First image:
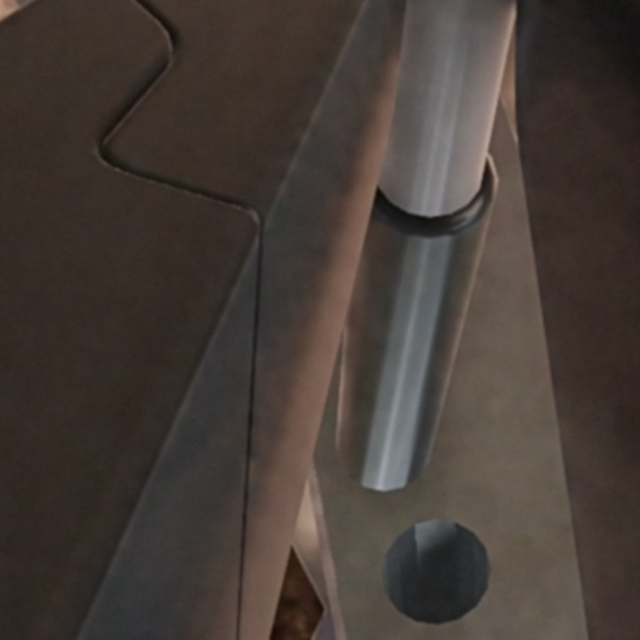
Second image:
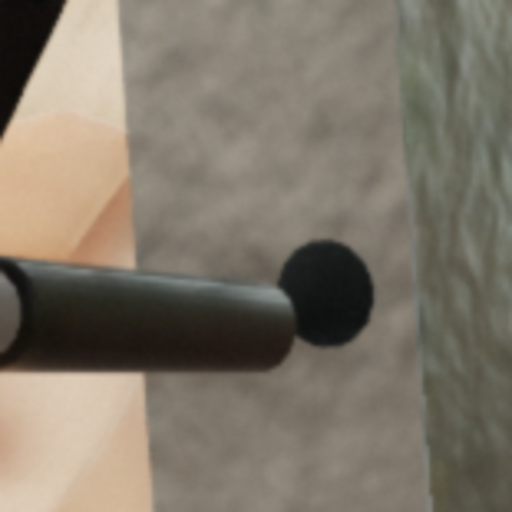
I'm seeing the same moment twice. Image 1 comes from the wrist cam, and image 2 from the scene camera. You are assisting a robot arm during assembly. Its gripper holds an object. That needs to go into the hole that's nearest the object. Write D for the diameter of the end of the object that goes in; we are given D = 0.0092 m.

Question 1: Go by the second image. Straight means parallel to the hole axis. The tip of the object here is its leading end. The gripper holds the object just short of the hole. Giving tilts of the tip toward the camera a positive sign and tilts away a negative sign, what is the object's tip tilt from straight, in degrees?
+5°
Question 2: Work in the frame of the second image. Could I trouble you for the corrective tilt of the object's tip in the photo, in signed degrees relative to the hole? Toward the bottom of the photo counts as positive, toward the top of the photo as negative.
-7°
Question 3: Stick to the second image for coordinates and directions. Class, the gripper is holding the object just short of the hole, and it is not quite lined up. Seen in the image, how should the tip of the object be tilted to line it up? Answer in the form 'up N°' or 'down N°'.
up 7°
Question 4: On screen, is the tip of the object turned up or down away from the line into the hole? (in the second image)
down
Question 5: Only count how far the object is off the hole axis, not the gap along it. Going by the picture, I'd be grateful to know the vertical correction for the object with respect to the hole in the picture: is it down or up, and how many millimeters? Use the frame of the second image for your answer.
Up, 2.2 mm
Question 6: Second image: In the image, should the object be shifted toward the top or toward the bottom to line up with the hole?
Toward the top
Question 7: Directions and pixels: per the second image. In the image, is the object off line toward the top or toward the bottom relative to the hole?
Toward the bottom
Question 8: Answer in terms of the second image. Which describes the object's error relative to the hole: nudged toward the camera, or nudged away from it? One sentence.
It's nudged toward the camera.
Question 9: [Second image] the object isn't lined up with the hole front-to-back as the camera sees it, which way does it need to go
back, away from the camera
